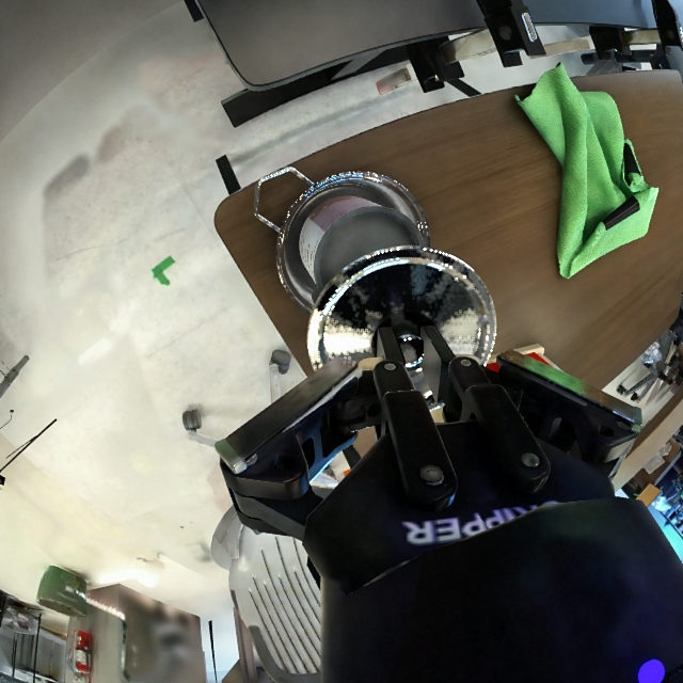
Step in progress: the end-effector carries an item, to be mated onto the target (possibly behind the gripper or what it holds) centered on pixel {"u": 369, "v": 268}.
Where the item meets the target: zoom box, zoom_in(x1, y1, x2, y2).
zoom_in(210, 140, 550, 480)
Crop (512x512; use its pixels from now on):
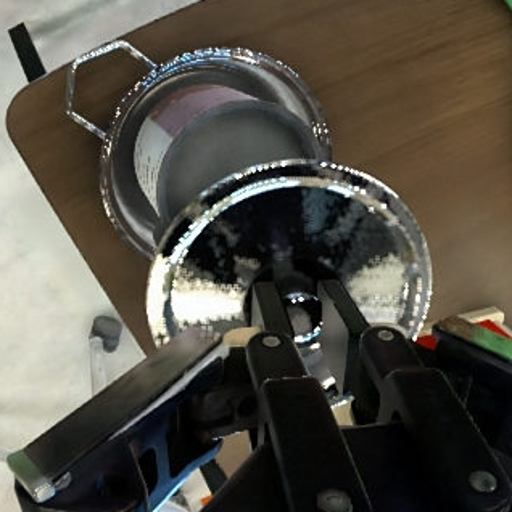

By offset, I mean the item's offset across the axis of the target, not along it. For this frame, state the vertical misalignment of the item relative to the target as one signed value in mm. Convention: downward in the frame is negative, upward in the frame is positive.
-29 mm
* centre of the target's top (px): (240, 193)
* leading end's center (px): (293, 300)
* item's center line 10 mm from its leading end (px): (298, 315)
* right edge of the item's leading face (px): (409, 300)
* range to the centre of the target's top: 18.9 cm
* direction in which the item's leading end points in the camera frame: [-0.01, -0.48, 0.88]
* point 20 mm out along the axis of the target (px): (260, 211)
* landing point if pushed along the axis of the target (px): (260, 262)
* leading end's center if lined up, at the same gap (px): (272, 223)
